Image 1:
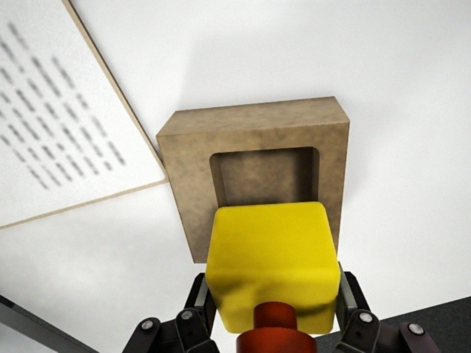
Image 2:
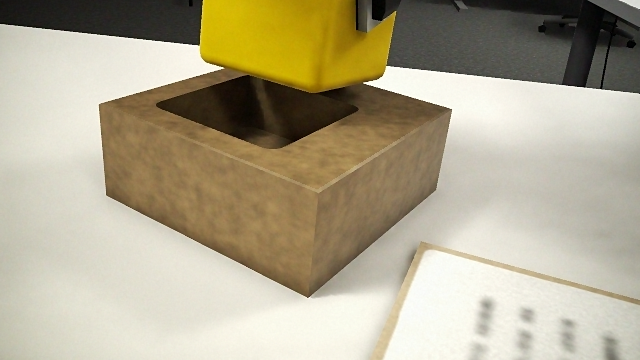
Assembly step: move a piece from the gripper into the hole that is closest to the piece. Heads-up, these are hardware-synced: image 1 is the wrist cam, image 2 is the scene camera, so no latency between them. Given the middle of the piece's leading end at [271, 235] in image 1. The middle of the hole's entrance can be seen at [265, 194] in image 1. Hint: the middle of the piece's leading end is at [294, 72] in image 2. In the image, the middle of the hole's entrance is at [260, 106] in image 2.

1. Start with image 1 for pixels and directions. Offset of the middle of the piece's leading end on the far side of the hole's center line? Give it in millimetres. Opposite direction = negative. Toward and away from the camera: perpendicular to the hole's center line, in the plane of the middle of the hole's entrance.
+28

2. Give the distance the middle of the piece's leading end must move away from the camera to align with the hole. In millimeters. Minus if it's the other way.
-28

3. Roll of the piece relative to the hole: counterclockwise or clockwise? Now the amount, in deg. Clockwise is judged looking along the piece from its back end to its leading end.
counterclockwise, 1°

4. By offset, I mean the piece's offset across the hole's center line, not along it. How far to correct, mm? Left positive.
4 mm

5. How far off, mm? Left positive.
-4 mm

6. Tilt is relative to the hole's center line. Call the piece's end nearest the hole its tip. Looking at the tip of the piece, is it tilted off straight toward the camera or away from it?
Toward
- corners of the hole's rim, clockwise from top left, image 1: [207, 153], [320, 145], [316, 231], [223, 233]
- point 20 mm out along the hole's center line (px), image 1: [265, 213]
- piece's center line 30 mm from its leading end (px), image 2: [302, 10]
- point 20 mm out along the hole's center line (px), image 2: [262, 65]
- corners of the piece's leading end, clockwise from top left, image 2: [199, 63], [279, 54], [381, 80], [313, 96]
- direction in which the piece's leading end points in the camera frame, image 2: [-0.14, 0.92, 0.36]
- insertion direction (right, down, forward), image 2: [-0.09, 0.89, 0.46]
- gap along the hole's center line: 10 mm
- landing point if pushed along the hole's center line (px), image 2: [292, 91]
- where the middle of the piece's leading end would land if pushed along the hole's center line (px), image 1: [271, 225]

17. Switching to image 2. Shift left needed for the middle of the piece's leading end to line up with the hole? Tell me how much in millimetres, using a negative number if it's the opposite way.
+15

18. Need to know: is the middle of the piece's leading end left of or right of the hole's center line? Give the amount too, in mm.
right, 15 mm
